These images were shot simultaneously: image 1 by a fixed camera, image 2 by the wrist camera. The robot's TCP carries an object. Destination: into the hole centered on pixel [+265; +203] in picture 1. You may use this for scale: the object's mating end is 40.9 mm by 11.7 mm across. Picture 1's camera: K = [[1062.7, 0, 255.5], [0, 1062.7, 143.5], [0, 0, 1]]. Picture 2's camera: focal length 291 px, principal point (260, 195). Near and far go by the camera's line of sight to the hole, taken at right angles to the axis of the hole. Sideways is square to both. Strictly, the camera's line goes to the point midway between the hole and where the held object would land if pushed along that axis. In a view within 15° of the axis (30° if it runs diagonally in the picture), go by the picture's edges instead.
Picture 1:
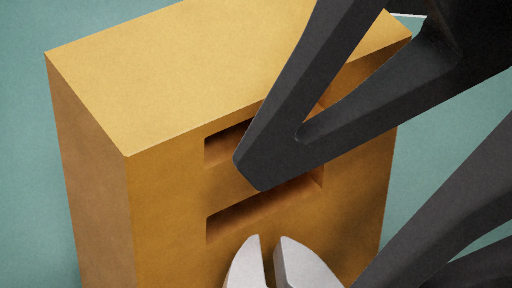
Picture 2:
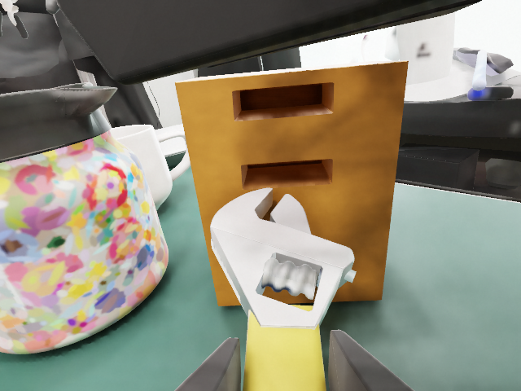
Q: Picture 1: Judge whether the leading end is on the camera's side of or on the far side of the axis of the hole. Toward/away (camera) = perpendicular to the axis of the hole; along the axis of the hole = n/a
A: far side
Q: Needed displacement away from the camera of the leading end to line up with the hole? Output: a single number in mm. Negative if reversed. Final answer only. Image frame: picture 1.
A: -3
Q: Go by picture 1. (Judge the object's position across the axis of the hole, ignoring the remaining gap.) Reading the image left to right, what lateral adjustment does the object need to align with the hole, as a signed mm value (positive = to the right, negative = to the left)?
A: +12 mm
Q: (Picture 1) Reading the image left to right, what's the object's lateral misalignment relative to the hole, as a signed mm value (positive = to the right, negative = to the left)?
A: -12 mm
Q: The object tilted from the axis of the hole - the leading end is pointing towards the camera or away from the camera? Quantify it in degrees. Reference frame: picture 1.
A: 11° towards
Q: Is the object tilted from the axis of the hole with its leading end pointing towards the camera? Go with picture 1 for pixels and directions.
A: yes
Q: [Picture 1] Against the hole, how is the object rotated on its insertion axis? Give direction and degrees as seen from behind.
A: Clockwise 6°
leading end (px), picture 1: (245, 244)
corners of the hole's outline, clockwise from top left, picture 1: (205, 217), (324, 161), (322, 189), (205, 245)
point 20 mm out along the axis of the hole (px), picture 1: (304, 248)
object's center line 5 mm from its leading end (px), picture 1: (254, 258)
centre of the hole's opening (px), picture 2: (286, 174)
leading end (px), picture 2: (266, 195)
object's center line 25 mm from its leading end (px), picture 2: (264, 235)
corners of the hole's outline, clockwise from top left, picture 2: (239, 165), (332, 158), (332, 184), (242, 190)
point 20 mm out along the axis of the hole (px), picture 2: (288, 192)
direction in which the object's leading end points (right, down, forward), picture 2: [0.04, -0.61, 0.79]
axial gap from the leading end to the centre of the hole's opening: 5 mm
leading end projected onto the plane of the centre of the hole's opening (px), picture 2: (266, 191)
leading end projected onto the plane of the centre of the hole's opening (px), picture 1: (237, 234)
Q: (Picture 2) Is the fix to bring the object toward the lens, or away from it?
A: Toward the lens, 8 mm.
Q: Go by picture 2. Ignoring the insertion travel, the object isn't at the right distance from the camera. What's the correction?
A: Bring it closer to the camera.
